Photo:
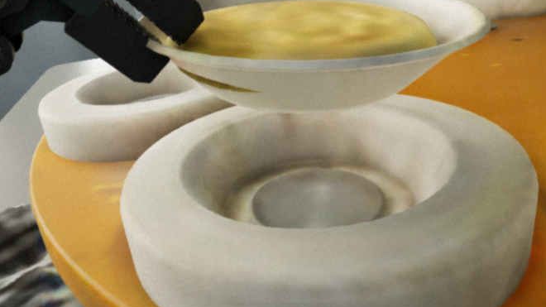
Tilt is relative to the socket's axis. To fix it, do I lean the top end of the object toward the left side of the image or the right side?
Left side

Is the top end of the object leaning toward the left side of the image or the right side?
Right side

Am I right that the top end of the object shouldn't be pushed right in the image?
Yes

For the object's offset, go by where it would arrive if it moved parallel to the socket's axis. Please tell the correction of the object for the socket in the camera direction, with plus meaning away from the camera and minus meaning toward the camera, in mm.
+6.4 mm

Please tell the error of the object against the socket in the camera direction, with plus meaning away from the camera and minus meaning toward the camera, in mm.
-6.4 mm

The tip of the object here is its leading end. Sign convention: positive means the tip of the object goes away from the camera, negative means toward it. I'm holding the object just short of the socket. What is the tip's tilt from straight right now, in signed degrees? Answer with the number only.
3
